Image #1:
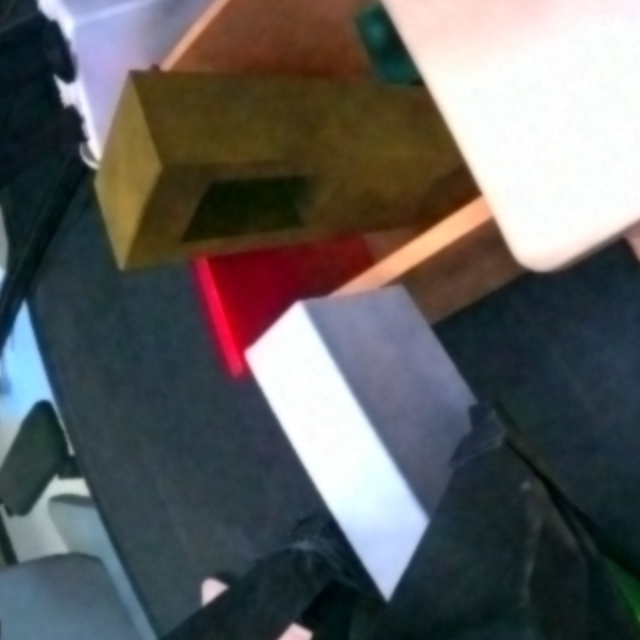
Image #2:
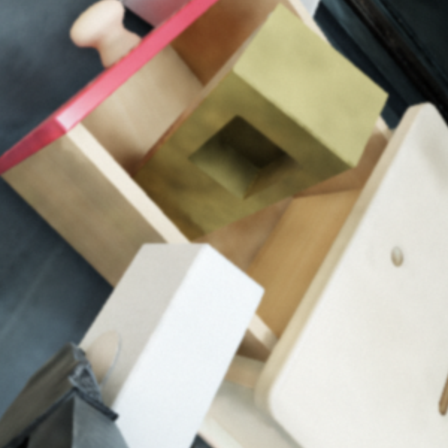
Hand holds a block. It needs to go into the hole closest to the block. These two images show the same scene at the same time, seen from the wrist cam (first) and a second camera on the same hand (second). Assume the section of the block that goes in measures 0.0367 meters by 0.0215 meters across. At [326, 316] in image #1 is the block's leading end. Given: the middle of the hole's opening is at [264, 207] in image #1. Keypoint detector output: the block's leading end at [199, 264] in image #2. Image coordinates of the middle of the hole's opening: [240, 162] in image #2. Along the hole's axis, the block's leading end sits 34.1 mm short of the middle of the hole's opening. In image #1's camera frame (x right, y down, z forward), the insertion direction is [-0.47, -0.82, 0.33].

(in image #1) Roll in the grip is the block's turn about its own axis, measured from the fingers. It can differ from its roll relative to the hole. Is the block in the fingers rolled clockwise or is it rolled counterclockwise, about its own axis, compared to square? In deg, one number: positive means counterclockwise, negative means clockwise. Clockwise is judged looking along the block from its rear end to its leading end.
9
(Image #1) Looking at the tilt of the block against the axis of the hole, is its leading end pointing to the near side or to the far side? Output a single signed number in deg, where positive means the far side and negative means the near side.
0
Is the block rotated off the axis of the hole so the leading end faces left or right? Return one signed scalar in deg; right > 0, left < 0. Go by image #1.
-3
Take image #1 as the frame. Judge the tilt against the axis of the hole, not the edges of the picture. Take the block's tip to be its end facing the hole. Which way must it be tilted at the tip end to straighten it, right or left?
right
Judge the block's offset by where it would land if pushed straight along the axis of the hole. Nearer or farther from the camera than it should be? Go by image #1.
nearer
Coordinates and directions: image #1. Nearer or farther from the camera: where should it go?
farther
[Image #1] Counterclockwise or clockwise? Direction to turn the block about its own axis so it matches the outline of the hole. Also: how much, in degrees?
12° counterclockwise
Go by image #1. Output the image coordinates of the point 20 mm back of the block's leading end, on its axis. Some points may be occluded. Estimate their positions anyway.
[372, 393]
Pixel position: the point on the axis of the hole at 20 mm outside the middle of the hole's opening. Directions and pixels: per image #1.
[295, 274]
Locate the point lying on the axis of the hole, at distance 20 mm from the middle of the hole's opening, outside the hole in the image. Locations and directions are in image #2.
[208, 213]
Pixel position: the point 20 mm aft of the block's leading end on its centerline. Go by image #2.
[162, 331]
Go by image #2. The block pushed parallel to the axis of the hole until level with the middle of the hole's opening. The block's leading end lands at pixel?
[254, 171]
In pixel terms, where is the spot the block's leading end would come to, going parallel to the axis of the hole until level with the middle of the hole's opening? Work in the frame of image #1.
[268, 195]
